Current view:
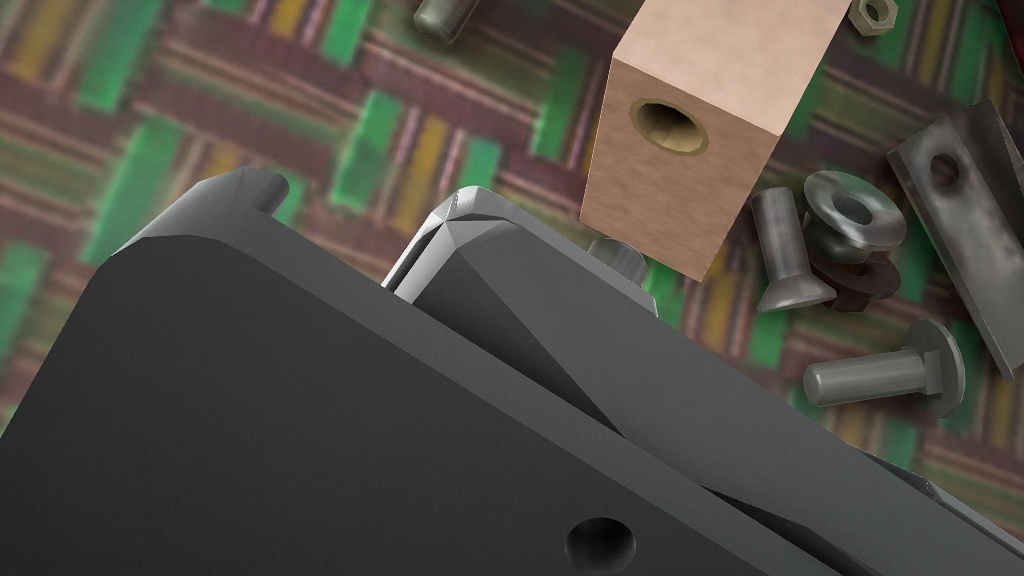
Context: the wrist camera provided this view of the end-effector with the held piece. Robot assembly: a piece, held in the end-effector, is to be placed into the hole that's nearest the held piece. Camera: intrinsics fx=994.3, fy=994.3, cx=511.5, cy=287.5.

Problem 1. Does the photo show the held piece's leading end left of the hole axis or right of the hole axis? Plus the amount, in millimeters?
Right, 4 mm
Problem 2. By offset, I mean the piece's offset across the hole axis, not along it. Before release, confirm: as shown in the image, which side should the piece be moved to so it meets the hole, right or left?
Left
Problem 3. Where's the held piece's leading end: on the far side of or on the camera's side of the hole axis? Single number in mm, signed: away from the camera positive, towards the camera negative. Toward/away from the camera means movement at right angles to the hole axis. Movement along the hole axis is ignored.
-7
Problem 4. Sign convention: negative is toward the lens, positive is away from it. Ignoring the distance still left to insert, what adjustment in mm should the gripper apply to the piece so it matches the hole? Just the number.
7
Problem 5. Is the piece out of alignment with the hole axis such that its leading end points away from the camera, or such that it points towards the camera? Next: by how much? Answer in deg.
Towards, 1 degree
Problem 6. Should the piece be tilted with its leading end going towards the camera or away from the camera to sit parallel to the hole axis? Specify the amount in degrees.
Away, 1 degree
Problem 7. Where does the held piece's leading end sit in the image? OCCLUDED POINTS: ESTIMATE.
(623, 252)
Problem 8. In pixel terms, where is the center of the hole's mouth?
(668, 127)
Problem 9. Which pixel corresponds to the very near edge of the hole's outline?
(678, 110)
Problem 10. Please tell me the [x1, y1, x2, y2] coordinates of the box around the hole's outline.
[635, 103, 702, 151]
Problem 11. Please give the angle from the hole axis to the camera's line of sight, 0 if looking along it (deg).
59 degrees
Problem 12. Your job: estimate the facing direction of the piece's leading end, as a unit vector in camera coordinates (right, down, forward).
[0.49, -0.81, 0.32]
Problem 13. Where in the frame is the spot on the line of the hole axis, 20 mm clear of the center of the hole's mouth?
(618, 214)
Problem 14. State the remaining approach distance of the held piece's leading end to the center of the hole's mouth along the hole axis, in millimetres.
29 mm
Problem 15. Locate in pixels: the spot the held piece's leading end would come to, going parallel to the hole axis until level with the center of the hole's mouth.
(698, 118)
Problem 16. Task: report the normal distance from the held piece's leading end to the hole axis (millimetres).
8 mm
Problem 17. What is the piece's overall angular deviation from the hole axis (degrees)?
1 degree
